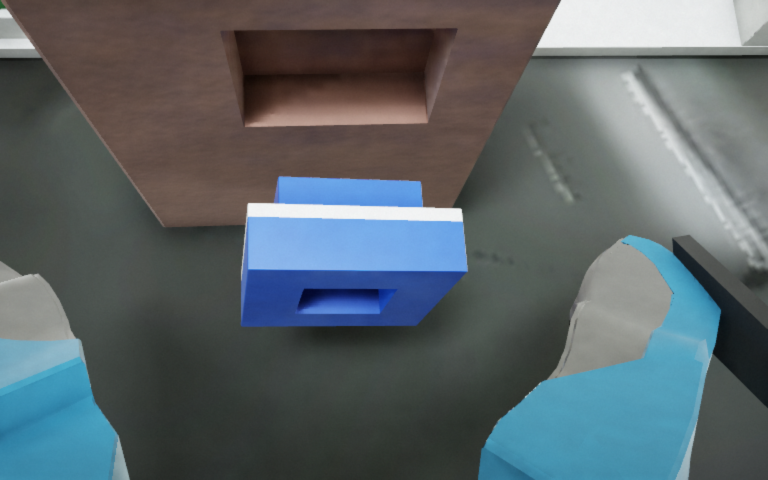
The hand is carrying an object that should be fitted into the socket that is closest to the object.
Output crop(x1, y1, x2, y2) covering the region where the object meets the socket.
crop(190, 30, 620, 460)
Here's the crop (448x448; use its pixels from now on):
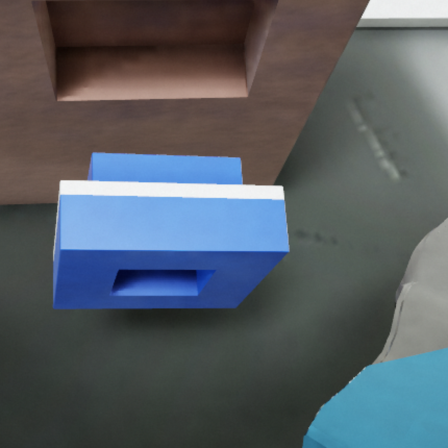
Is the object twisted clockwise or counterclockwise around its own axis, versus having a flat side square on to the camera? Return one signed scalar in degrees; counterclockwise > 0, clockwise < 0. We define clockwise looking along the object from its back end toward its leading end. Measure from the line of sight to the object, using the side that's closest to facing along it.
-9
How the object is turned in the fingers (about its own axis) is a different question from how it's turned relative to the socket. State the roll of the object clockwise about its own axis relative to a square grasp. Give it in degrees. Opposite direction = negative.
9
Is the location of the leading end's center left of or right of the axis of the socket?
Left
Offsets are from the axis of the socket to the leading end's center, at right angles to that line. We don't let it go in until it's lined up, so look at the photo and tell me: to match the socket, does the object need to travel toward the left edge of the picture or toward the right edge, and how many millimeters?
Toward the right edge, 0.7 mm
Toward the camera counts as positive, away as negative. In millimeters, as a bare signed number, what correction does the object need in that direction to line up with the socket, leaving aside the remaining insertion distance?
18.6
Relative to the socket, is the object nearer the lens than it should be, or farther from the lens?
Farther
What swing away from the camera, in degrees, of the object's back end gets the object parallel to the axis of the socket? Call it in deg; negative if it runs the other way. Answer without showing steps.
5
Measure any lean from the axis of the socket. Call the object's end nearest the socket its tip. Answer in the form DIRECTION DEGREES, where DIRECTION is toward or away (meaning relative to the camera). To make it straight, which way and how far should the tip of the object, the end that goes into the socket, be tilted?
toward 5
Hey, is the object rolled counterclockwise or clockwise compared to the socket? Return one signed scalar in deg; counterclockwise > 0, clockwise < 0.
-7
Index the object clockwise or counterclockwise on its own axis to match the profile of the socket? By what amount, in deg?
Counterclockwise, 7°
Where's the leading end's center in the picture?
[156, 183]
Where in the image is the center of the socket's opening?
[154, 55]
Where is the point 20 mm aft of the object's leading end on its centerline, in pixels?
[160, 269]
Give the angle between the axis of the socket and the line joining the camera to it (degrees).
64°
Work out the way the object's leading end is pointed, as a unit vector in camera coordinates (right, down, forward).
[-0.06, -0.94, 0.35]
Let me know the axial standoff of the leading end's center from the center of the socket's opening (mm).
22.0 mm
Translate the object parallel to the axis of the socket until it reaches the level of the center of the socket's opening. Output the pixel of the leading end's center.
[153, 92]
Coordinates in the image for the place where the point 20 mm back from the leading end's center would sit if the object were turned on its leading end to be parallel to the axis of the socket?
[160, 271]
